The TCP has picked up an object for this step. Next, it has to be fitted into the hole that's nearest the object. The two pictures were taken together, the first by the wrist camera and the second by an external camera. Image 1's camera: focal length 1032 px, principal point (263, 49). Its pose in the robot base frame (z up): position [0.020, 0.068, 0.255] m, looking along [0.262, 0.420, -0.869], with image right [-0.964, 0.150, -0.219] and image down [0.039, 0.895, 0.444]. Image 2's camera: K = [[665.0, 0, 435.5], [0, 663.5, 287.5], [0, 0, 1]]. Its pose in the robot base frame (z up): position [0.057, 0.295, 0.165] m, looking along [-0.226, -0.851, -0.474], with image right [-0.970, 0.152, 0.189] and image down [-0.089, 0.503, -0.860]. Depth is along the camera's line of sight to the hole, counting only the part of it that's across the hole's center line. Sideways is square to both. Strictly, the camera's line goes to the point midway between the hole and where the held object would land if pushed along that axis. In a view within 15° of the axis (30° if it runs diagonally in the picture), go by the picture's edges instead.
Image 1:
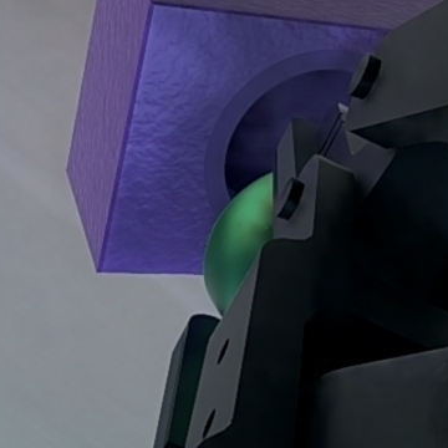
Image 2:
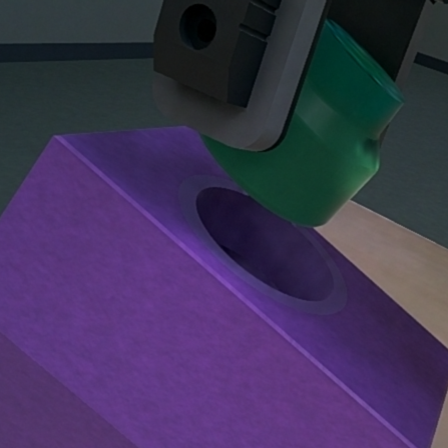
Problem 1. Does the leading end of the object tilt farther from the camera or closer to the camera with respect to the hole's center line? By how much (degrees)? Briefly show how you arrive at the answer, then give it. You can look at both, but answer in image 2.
If it were straight, the object would be seen about 71° from end-on
It's seen about 70° from end-on
Its back end leans 71 - 70 = 1° closer to the camera, so its leading end points farther from the camera
Answer: Farther, 1°
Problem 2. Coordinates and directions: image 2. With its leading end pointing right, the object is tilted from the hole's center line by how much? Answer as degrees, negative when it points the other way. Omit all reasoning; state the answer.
-5
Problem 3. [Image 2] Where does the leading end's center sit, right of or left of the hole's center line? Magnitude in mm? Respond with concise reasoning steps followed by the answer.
Leading end at (264, 167), hole at (269, 242)
Gap along the axis ≈ 15.1 mm
Pushed straight in, it lands at (219, 224)
Its miss has a component of 50.2 px left
Scale that way ≈ 5.05 px/mm
Offset = 50.2 / 5.05 = 9.9 mm
Answer: Left, 9.9 mm
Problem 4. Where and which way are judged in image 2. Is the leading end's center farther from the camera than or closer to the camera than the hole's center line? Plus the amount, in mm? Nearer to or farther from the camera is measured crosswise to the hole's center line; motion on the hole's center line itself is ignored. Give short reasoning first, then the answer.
Image 2: leading end at (264, 167), hole at (269, 242)
Image 1: leading end at (289, 245), hole at (315, 157)
Let g be the gap along the axis, d the offset away from image 2's camera, and s the offset to the right in image 2
s ≈ -9.9 mm
In image 2 it looks 10.7 mm out along the axis: 0.92 g + 0.4 d + 0.01 s = 10.7
In image 1 it looks 8.9 mm out along the axis: 0.57 g - 0.67 d + 0.48 s = 8.9
Solving: g = 15.0 mm, d = -7.6 mm
Answer: Closer, 7.6 mm
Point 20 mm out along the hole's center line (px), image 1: (358, 212)
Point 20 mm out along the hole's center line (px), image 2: (326, 172)
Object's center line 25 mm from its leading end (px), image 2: (353, 73)
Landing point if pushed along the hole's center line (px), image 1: (261, 201)
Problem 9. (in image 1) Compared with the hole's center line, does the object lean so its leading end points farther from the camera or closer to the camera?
Closer
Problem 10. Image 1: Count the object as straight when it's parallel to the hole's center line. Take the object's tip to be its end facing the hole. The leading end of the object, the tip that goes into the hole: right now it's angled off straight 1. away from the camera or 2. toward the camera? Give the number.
2
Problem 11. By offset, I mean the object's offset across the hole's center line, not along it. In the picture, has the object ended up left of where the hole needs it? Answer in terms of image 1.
Yes
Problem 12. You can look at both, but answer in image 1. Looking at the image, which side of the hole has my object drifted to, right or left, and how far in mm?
Left, 12.5 mm
